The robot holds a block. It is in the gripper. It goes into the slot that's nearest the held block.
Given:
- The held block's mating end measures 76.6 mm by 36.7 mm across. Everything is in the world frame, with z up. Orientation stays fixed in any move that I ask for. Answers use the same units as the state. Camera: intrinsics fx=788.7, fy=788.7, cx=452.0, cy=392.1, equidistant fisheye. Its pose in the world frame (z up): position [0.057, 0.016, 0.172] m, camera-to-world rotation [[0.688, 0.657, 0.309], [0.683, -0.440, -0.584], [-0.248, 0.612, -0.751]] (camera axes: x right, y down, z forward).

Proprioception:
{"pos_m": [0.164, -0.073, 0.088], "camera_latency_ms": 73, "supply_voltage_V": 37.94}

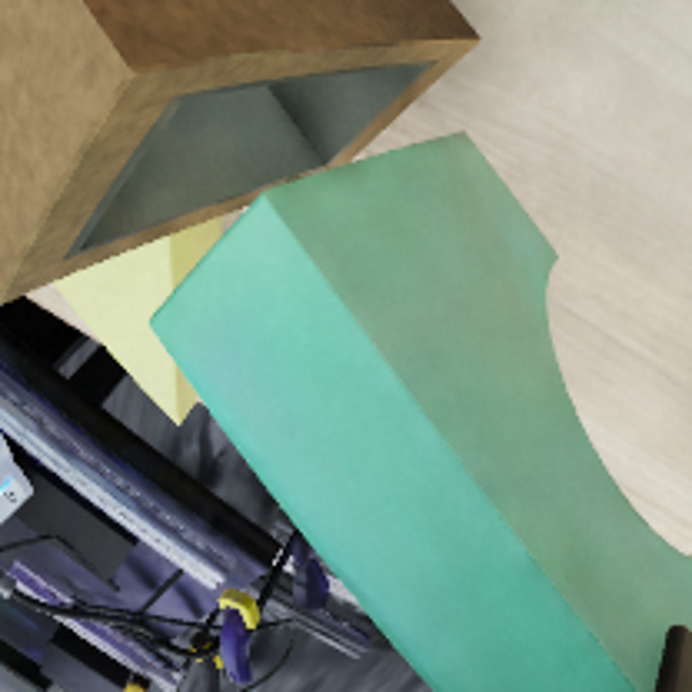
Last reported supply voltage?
37.94 V

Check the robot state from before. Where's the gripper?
[0.164, -0.073, 0.088]

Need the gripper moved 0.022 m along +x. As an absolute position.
[0.186, -0.073, 0.088]
